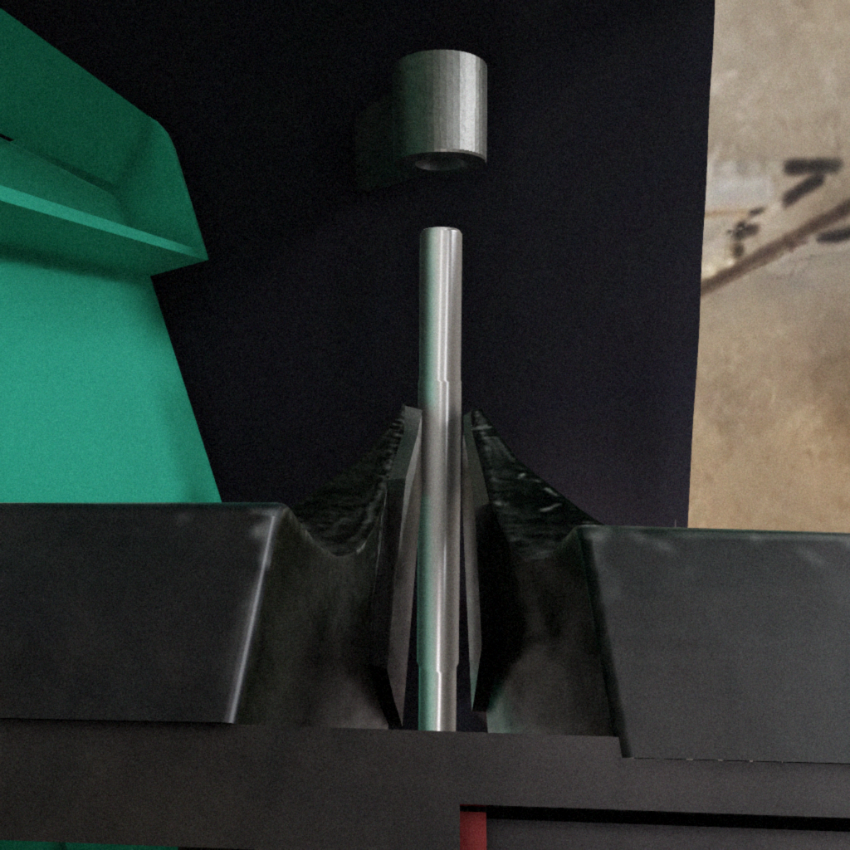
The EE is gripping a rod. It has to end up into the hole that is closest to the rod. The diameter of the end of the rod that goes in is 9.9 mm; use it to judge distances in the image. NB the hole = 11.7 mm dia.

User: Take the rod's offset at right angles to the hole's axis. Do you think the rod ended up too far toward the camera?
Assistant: Yes
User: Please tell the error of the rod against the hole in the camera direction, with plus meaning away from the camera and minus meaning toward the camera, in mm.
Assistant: -4 mm
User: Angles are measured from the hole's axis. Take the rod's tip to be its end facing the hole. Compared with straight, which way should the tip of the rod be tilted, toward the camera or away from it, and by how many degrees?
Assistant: Toward the camera, 4°
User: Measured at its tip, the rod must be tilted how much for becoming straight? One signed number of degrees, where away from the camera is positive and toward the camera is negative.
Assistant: -4°
